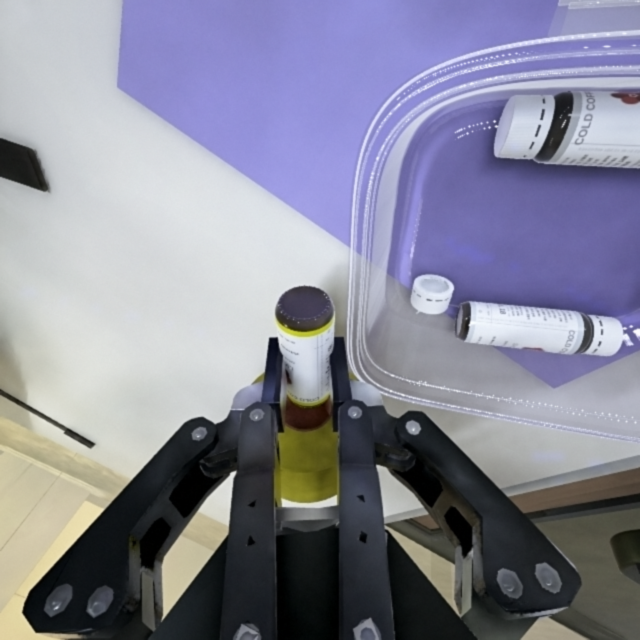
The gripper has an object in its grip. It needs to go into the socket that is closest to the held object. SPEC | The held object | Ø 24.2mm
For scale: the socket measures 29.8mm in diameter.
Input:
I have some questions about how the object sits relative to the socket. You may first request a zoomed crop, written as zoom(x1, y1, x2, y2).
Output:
zoom(180, 250, 400, 470)
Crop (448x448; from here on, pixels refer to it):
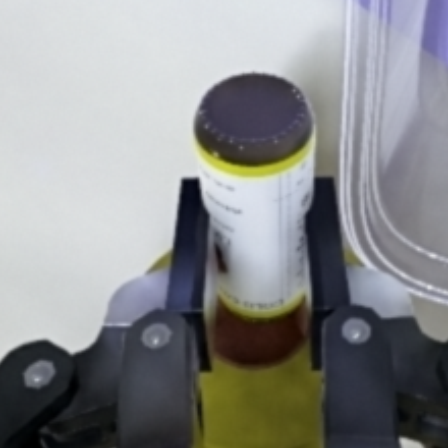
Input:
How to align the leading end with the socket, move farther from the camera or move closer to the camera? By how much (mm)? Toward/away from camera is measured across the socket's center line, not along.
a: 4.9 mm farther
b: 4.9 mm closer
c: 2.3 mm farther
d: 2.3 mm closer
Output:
c
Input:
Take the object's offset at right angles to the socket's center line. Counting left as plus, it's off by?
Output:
-2.4 mm
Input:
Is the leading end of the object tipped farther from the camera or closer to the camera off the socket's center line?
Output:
Farther
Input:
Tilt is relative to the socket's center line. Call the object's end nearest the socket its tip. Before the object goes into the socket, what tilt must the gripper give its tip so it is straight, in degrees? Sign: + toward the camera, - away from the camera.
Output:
+6°
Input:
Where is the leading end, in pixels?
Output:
(263, 297)
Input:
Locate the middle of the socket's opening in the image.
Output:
(255, 317)
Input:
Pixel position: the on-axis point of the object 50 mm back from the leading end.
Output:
(256, 175)
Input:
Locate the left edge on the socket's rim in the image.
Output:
(202, 321)
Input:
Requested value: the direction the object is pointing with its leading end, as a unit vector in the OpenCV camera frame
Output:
[0.00, 0.69, 0.72]
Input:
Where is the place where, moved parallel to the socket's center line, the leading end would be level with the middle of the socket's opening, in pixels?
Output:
(264, 324)
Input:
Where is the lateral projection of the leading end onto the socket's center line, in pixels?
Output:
(254, 291)
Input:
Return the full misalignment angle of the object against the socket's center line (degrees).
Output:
6°
